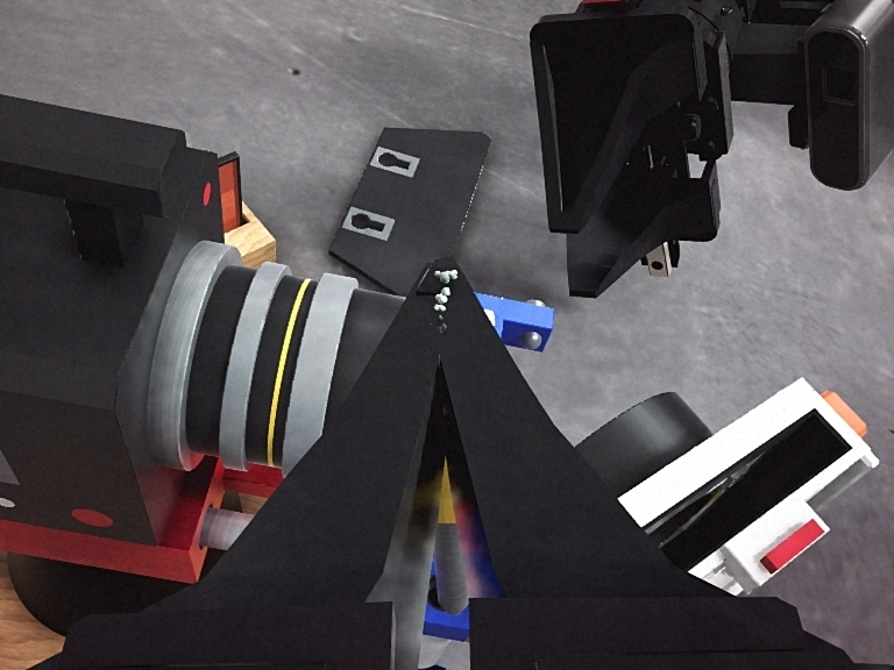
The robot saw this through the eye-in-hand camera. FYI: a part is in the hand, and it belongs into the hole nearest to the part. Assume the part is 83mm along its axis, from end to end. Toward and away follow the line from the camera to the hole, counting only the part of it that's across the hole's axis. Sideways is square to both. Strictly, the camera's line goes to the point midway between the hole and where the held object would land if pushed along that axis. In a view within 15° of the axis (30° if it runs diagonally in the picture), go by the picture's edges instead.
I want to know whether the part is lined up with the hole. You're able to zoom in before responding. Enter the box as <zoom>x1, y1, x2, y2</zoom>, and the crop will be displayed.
<zoom>350, 500, 520, 670</zoom>
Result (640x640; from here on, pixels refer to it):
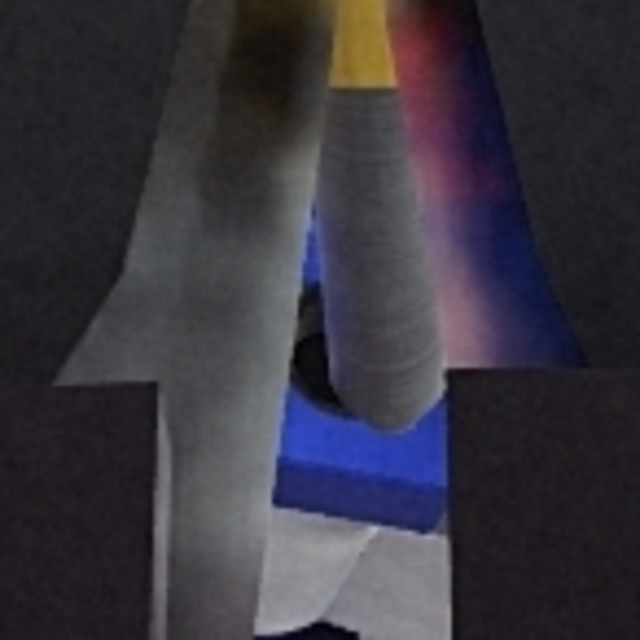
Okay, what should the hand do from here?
Swing the part's top 12° right, pivoting on its bottom. Shift the part 3.6 mm left and 6.5 mm to the far side. Then push it straight in.
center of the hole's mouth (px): (351, 346)
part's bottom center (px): (391, 402)
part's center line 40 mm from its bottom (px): (371, 70)
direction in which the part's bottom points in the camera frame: [0.03, 0.65, 0.76]
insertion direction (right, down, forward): [-0.15, 0.56, 0.81]
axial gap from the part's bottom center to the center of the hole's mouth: 12.0 mm
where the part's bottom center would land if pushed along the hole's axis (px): (362, 464)
